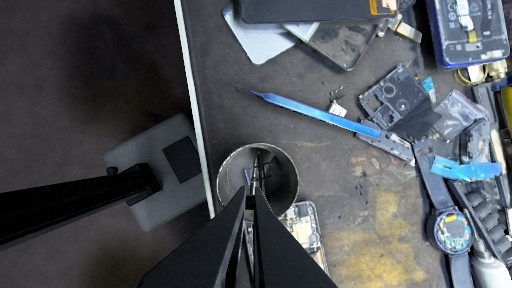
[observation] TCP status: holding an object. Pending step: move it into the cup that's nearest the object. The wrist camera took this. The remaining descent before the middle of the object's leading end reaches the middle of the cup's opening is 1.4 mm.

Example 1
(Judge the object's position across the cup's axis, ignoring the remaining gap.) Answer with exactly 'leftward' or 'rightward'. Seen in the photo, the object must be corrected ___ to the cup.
rightward
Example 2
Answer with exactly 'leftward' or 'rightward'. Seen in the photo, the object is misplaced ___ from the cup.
leftward
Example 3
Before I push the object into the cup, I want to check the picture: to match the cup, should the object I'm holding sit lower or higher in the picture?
higher
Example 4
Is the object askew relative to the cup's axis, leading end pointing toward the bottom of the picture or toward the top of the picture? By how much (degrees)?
Can't tell exactly from this view: probably between 0 degrees and 34 degrees down. I'd look again from closer, or from another side.
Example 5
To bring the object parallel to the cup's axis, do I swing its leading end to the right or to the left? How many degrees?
Can't tell exactly from this view: probably between 23 degrees left and 11 degrees right. A closer look or another angle would help.
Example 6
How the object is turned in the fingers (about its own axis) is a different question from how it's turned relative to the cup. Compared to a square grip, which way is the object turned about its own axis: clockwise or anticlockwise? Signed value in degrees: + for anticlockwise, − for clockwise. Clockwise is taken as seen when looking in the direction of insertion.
-1
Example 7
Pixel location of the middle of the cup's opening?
[258, 183]
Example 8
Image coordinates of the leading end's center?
[249, 201]
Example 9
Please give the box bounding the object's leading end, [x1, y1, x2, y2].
[244, 194, 255, 208]
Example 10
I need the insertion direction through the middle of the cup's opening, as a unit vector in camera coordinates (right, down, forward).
[-0.05, 0.04, 1.00]
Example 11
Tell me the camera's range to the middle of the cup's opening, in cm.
12.6 cm
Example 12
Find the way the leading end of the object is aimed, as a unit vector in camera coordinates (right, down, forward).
[-0.05, 0.12, 0.99]
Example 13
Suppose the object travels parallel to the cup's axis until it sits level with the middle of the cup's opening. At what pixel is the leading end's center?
[249, 200]
